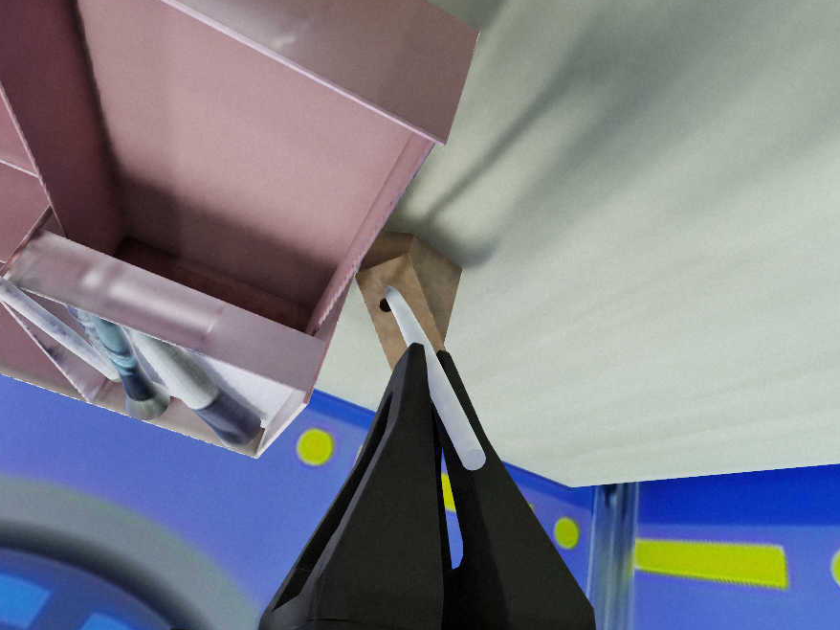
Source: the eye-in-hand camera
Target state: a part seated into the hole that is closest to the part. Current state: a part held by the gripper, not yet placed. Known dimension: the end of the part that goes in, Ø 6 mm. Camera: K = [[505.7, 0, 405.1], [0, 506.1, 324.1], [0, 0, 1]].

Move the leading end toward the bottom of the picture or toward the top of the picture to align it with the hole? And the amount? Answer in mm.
7.2 mm down

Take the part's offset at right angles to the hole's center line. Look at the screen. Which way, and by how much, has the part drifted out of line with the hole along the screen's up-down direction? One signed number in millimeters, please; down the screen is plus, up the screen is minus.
-7.2 mm

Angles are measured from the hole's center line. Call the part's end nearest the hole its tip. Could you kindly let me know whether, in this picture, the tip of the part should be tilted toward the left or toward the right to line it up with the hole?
The tip should be tilted toward the right.

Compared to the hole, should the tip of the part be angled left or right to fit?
Right.

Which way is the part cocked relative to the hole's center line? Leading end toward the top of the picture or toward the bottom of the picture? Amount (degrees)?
17° up

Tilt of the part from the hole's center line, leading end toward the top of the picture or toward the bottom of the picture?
Up
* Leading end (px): (388, 288)
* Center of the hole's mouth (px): (386, 304)
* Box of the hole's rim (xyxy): [378, 297, 393, 312]
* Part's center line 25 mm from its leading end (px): (395, 303)
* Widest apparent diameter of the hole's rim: 15 px
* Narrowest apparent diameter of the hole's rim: 14 px
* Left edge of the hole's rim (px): (378, 304)
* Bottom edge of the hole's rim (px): (386, 312)
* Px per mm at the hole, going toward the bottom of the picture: 2.2
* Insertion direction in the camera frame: [-0.04, 0.00, 1.00]
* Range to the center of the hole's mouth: 23.4 cm
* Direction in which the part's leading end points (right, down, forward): [-0.15, -0.30, 0.94]

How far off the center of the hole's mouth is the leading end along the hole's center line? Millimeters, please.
Hard to tell from nearly end-on: probably 0 to 11 mm. A side view would help.
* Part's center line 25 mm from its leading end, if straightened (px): (388, 284)
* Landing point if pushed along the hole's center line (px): (388, 289)
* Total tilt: 18°
